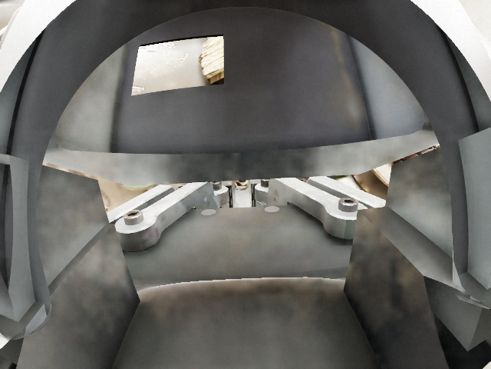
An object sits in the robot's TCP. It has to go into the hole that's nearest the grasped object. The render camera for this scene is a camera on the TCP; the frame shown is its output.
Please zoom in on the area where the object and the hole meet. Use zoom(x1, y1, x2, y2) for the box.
zoom(190, 140, 290, 240)
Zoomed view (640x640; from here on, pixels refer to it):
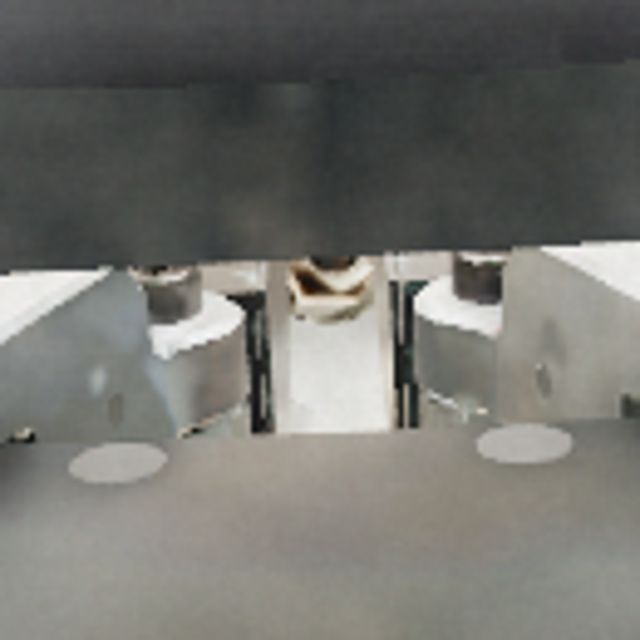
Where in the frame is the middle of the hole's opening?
[344, 345]
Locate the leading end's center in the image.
[326, 260]
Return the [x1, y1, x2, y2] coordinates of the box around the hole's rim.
[267, 275, 420, 417]
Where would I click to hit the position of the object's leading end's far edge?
[345, 198]
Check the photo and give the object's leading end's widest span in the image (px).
133 px
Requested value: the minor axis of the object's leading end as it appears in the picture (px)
129 px
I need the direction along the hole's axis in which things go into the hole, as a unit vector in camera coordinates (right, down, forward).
[-0.12, 0.40, 0.91]
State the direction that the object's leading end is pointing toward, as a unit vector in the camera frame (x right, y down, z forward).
[-0.09, 0.13, 0.99]
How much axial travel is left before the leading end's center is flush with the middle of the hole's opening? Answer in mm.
20.6 mm
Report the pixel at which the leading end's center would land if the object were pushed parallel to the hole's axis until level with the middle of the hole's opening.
[308, 331]
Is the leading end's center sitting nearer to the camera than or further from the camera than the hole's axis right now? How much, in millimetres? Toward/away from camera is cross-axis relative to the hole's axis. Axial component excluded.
further, 0.5 mm
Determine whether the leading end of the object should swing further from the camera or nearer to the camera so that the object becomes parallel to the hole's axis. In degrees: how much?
nearer, 16°
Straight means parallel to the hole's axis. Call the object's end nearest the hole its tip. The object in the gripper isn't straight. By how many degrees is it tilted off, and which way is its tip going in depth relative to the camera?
16°, tip away from the camera
